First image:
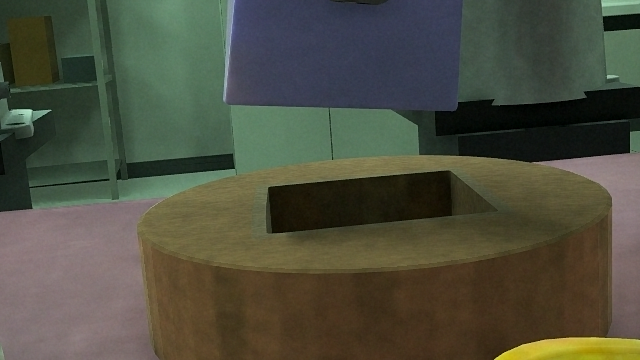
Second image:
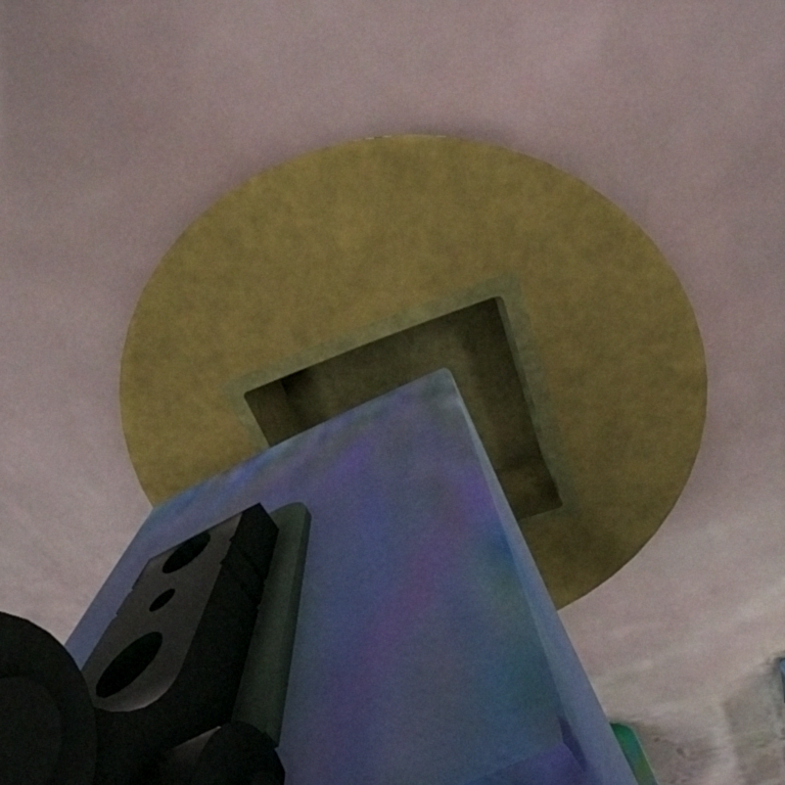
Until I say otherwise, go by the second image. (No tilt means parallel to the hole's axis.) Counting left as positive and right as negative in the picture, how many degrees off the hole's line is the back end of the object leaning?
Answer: -3°
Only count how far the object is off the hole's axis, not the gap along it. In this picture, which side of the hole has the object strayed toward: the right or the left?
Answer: It has strayed toward the left.
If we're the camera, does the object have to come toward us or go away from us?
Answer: toward us
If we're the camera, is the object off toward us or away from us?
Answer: away from us
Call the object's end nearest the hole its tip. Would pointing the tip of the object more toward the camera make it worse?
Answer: No
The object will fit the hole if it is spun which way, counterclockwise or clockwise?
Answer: clockwise
